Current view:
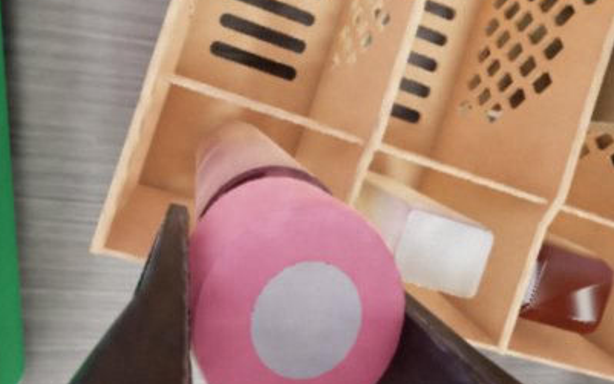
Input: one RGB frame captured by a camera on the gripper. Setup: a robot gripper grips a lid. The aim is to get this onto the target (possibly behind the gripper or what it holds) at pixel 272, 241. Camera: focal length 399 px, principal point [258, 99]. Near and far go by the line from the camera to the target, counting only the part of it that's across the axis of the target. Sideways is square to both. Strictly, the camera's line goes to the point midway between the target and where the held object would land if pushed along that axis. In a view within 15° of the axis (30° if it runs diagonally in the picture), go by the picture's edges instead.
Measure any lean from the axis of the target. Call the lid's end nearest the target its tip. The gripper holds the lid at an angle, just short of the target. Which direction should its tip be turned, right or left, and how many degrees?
Right, 5 degrees
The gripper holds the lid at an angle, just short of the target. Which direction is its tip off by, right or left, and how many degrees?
Left, 5 degrees
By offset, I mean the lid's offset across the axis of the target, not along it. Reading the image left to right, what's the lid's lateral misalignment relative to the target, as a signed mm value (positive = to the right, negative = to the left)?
-2.1 mm
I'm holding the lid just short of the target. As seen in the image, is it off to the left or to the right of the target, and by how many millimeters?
To the left, 2.1 mm
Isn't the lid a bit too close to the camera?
No
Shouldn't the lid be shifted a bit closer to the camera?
Yes
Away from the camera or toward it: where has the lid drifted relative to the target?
Away from it
